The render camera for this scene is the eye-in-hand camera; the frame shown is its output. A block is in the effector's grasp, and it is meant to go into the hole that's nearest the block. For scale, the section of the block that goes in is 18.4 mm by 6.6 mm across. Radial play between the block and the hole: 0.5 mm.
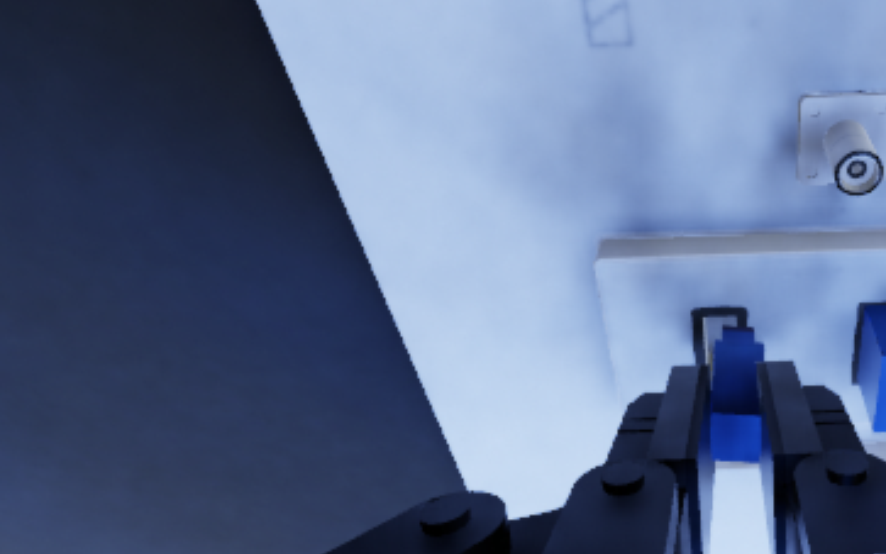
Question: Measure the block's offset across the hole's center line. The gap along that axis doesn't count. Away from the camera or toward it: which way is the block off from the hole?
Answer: toward

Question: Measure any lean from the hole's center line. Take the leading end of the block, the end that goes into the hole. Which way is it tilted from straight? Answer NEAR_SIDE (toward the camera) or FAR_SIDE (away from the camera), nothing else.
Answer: FAR_SIDE

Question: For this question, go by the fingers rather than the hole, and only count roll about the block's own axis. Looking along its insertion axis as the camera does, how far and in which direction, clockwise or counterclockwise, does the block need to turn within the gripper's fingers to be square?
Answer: It needs to turn 6.2° counterclockwise in the fingers.

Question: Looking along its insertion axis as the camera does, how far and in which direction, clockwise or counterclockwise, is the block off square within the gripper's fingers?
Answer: It's 6.2° clockwise off square in the fingers.

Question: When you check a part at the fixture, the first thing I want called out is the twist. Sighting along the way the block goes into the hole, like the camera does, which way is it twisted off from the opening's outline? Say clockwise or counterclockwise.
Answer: clockwise
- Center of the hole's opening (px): [721, 351]
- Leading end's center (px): [735, 365]
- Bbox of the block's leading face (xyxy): [716, 325, 754, 404]
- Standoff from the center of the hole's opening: 7.1 mm
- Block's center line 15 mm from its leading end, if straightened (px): [736, 418]
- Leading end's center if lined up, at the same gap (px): [721, 372]
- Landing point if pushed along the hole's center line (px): [734, 344]
